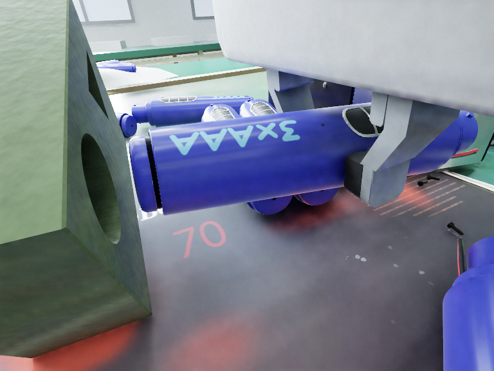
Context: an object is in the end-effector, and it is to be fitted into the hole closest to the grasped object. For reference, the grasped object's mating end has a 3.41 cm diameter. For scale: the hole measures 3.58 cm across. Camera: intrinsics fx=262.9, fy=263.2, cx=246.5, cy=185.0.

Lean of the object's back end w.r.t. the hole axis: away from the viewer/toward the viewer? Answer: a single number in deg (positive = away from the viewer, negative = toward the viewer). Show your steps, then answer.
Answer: If it were straight, the object would be seen about 84° from end-on
It's seen about 87° from end-on
Its back end leans 87 - 84 = 3° away from the viewer, so its leading end points toward the viewer
So: 3
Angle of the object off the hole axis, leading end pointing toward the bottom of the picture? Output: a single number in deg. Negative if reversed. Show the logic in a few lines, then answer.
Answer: Leading end at [133, 176]
50 mm back along its center line: [259, 158]
If it were straight, that would be at [260, 149]
The difference has a component of 8.5 px toward the bottom of the picture
At about 2.41 px/mm, that's 8.5 / 2.41 = 3.5 mm
Its back end leans asin(3.5 / 50) = 4° that way, so its leading end points toward the top of the picture
So: -4
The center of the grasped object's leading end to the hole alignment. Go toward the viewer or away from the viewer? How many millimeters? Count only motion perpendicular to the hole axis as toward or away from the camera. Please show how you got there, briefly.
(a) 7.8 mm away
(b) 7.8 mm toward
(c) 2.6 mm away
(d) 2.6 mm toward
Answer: Leading end at [133, 176], hole at [103, 189]
Gap along the axis ≈ 8.7 mm
Pushed straight in, it lands at [107, 181]
Its miss has a component of 5.1 px away from the viewer
Scale that way ≈ 0.65 px/mm
Offset = 5.1 / 0.65 = 7.8 mm
So: b
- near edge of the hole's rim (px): [88, 193]
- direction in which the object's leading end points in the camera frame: [-0.93, 0.16, -0.34]
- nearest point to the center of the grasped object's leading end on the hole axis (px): [132, 183]
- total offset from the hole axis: 8.1 mm
